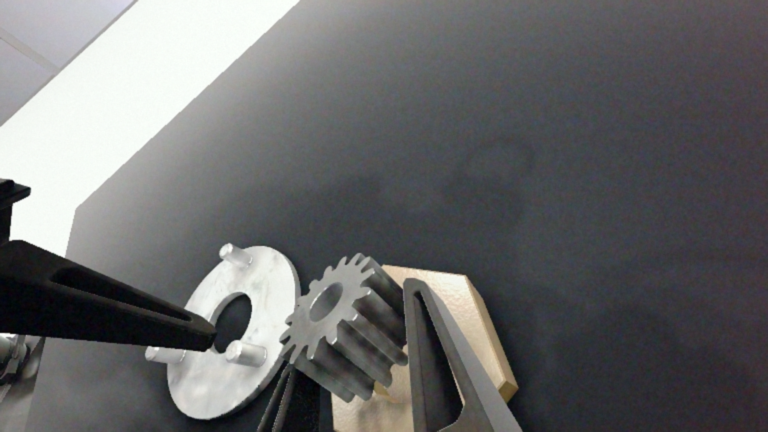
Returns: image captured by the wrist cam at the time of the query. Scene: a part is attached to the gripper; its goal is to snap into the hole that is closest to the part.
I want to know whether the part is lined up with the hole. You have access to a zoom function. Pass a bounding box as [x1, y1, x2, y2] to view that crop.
[230, 132, 530, 432]
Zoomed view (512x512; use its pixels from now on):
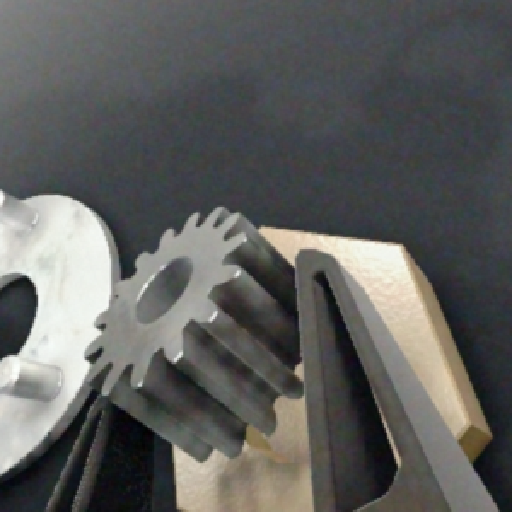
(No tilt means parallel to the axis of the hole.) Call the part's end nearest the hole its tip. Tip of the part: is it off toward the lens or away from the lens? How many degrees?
Toward the lens, 21.9°
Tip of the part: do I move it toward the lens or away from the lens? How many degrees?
Away from the lens, 21.9°
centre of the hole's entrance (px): x=291, y=372
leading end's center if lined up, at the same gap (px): x=213, y=339
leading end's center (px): x=244, y=358
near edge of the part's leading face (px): x=314, y=376
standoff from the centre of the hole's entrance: 43.3 mm
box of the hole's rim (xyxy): [223, 295, 368, 462]
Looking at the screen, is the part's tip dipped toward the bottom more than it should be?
Yes
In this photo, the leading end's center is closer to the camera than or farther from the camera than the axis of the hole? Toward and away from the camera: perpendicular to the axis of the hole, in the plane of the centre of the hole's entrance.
closer
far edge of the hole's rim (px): x=230, y=347
